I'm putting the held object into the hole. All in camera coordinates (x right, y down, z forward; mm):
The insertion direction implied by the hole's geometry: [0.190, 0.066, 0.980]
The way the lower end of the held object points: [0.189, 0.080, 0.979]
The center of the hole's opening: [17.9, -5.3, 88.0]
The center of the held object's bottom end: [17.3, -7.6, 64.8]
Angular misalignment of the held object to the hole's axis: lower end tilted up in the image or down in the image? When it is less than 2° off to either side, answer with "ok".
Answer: ok
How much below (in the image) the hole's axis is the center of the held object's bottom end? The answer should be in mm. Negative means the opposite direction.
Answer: -1
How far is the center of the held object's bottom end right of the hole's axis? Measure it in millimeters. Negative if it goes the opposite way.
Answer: 4
